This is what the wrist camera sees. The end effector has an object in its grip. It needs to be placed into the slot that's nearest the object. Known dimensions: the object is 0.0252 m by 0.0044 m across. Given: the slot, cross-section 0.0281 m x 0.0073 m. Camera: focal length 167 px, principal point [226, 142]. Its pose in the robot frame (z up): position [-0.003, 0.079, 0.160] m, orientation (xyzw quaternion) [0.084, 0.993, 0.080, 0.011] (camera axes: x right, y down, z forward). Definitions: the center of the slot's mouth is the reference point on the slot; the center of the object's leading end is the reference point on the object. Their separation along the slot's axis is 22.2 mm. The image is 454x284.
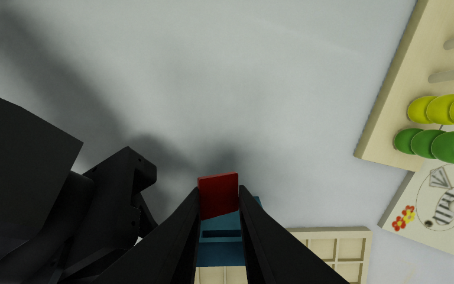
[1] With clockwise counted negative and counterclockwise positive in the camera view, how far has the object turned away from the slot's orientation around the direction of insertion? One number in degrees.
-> +26°
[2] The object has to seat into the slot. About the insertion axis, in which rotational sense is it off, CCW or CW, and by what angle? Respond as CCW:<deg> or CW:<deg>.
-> CCW:26
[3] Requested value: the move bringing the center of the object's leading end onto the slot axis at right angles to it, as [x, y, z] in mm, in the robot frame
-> [0.2, 0.0, -11.1]
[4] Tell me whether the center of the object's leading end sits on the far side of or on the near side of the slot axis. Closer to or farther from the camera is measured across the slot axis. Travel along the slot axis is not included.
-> Near side
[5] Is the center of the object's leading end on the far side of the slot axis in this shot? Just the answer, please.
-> No
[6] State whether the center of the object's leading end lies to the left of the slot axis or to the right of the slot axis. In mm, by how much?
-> Left, 0.6 mm
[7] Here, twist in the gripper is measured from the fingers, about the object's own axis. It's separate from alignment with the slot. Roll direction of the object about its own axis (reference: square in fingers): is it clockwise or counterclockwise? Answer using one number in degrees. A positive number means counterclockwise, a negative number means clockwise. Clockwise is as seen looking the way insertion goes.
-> 24
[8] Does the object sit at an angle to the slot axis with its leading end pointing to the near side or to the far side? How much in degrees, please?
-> Near side, 2°
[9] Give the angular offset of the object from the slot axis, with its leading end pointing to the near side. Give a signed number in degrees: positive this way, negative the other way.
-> 2
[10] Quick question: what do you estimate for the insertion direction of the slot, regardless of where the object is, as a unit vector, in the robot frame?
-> [0.14, 0.99, 0.00]
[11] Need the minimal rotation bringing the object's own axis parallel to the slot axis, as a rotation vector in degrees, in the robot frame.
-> [-2, 0, 1]
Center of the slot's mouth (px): [221, 233]
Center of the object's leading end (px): [219, 214]
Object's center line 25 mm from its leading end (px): [218, 175]
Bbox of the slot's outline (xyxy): [200, 229, 241, 237]
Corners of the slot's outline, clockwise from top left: [202, 230], [240, 229], [241, 236], [200, 237]
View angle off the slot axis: 52°
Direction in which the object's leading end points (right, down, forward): [0.02, 0.99, 0.13]
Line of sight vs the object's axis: 59°
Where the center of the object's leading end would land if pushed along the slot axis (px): [221, 245]
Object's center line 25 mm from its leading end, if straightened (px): [218, 175]
